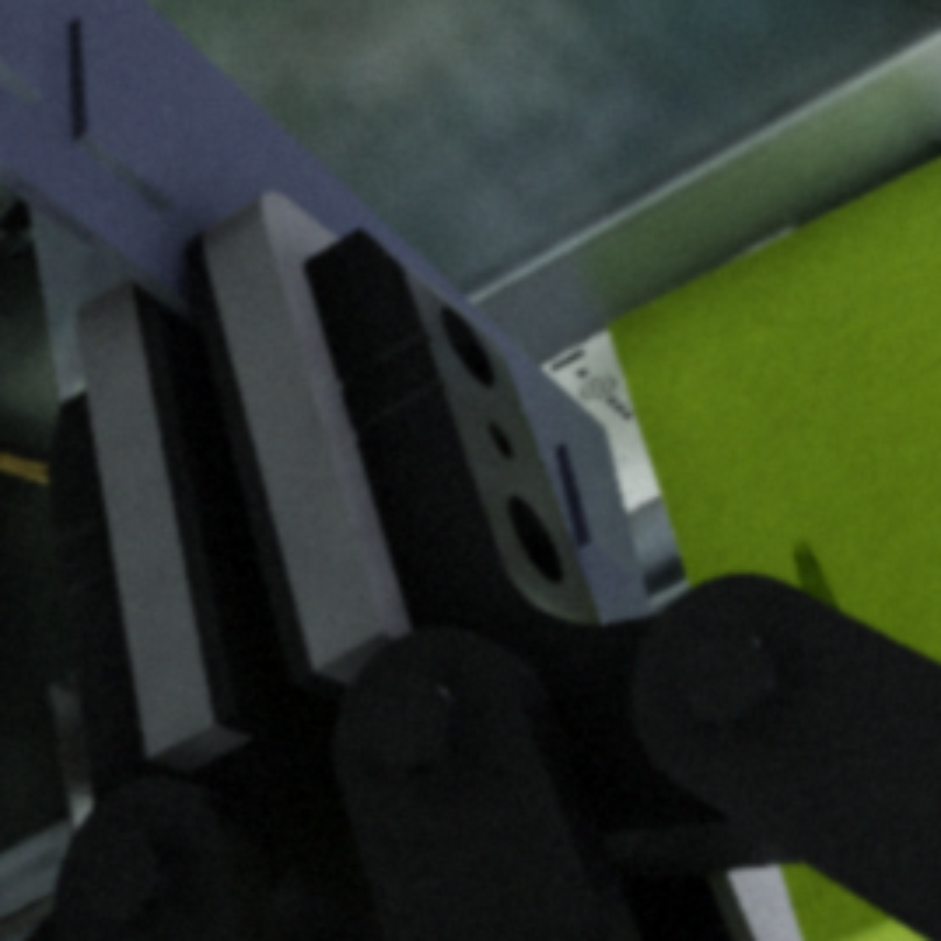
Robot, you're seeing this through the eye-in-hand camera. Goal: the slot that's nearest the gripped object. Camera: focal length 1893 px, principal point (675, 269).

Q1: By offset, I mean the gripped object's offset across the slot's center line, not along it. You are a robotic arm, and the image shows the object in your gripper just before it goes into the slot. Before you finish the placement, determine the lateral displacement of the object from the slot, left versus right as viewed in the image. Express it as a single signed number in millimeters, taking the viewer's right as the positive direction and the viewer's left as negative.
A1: -15.7 mm
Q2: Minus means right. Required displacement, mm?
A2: -15.7 mm
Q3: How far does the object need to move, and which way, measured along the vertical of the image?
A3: 8.4 mm toward the bottom
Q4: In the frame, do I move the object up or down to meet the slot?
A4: down
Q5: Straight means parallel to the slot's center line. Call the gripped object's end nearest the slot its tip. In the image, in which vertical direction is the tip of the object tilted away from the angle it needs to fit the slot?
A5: Down
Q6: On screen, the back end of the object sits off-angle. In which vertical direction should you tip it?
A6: Down
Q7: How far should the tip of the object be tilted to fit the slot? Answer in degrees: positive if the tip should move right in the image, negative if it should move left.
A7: -2.9°
